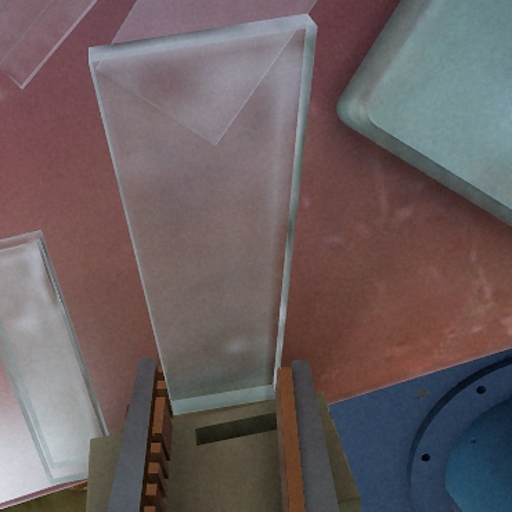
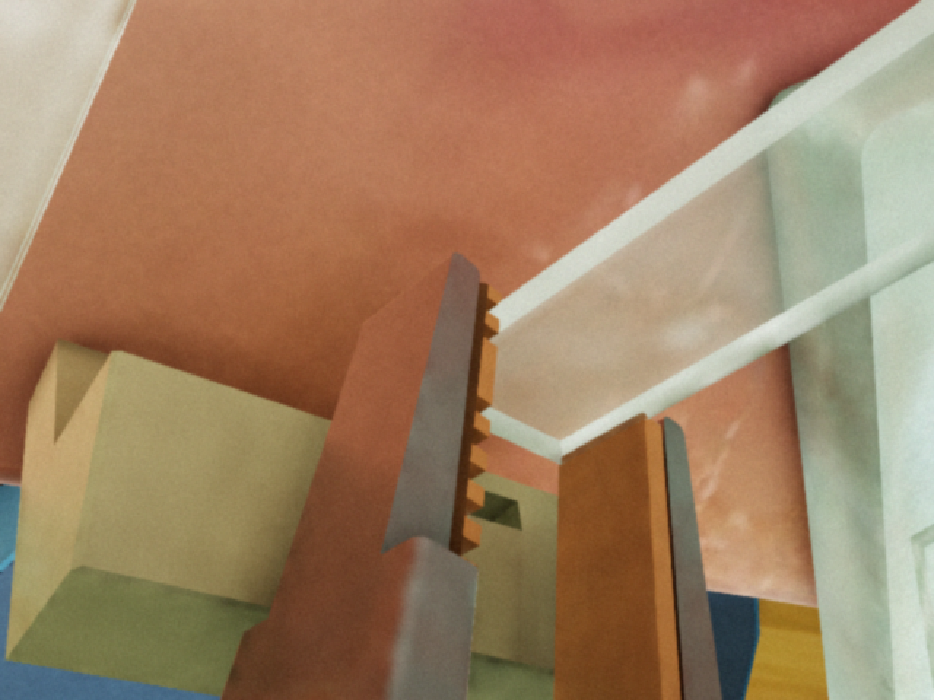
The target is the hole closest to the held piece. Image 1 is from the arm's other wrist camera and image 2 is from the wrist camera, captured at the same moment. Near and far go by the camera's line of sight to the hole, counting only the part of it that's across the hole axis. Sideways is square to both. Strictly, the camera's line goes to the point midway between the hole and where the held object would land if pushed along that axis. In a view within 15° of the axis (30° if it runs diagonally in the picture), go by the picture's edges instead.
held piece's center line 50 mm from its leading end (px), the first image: (214, 268)
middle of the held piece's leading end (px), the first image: (224, 399)
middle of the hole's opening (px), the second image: (439, 490)
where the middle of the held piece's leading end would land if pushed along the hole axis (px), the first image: (234, 429)
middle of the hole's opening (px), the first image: (244, 427)
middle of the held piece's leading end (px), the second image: (489, 419)
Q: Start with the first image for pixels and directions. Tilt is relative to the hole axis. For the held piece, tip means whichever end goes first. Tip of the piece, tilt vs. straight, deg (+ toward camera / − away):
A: -7°
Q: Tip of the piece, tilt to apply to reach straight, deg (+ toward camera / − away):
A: 7°
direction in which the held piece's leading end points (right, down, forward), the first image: [0.10, 0.68, 0.73]
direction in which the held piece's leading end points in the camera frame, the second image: [-0.68, 0.48, 0.56]
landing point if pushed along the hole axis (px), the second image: (421, 485)
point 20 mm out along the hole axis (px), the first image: (231, 386)
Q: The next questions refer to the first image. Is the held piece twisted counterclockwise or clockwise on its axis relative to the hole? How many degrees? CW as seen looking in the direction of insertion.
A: counterclockwise, 1°
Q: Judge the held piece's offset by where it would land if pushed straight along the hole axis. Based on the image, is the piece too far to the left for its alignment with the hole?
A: Yes
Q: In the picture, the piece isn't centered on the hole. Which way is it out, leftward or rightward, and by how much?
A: Leftward, 3 mm
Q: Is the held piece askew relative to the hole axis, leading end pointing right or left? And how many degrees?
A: left, 7°
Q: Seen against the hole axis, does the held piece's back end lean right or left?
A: right
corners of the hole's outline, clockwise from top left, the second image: (349, 447), (517, 501), (522, 531), (350, 478)
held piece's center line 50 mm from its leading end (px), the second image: (863, 183)
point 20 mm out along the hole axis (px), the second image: (531, 403)
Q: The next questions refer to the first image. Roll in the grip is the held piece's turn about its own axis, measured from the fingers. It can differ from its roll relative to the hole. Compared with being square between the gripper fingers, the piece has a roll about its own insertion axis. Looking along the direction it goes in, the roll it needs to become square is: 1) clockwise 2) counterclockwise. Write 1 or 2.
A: 1
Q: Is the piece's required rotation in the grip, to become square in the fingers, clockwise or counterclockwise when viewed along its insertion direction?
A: Clockwise
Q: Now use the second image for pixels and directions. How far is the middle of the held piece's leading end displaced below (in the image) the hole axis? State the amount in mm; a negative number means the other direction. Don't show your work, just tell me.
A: -2
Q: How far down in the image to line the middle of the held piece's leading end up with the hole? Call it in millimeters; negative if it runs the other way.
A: 2
